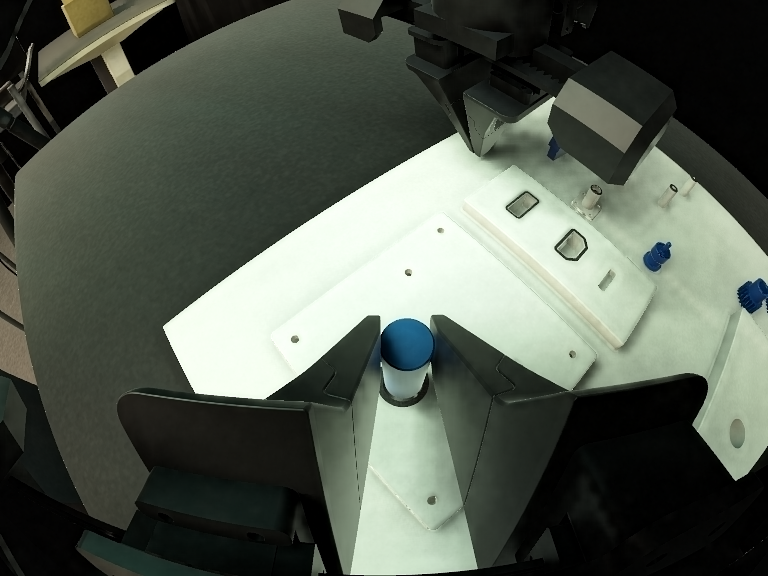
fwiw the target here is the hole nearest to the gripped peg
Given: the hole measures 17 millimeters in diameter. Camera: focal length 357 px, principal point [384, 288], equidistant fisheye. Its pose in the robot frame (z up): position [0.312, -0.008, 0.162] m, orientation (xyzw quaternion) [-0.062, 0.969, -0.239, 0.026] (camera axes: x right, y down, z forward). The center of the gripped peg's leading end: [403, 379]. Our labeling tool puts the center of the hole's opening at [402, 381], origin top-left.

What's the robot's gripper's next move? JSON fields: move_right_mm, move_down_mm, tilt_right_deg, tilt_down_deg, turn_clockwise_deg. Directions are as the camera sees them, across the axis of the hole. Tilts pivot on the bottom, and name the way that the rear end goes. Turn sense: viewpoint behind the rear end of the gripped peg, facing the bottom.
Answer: {"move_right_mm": -0.3, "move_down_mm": -0.2, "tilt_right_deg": 1, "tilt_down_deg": -1, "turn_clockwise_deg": 0}
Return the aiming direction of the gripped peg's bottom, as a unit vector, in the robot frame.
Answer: [-0.01, -0.02, -1.00]
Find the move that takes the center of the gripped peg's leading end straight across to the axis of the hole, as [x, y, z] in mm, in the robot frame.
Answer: [0.3, -0.1, 0.0]
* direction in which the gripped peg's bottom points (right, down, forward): [0.03, 0.45, 0.89]
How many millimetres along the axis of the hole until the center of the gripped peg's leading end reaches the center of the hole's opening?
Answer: Unclear from nearly end-on: roughly 0 to 12 mm. A side view would settle it.
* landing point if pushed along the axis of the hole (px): [403, 381]
